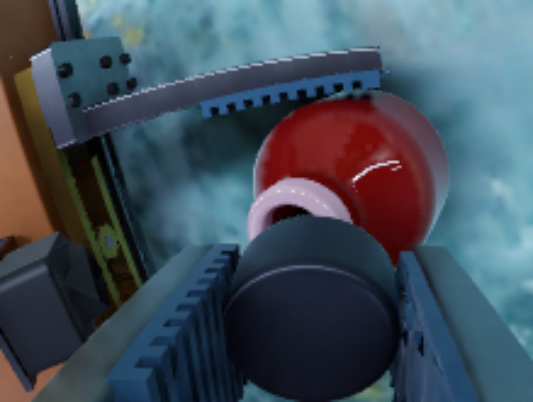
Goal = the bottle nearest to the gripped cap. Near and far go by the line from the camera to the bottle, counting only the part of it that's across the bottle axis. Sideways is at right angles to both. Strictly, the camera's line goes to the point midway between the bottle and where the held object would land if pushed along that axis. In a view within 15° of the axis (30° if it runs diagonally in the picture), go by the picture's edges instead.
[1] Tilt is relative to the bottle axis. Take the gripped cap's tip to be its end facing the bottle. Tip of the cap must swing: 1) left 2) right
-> 2

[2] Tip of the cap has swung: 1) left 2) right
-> 1

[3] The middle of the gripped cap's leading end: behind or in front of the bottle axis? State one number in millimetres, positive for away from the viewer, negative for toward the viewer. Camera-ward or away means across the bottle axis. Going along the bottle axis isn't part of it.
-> -8

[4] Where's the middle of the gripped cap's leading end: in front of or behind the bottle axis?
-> In front

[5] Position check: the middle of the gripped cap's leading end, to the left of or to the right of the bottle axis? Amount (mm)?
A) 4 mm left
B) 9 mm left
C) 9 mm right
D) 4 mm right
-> C

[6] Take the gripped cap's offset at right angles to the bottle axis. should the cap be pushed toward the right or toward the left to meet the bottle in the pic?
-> toward the left
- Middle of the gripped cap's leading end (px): [315, 288]
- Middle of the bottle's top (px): [292, 240]
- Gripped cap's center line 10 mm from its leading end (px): [311, 326]
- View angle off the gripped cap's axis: 33 deg
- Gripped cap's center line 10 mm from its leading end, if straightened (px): [287, 323]
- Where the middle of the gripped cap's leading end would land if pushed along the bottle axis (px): [348, 247]
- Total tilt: 20 deg
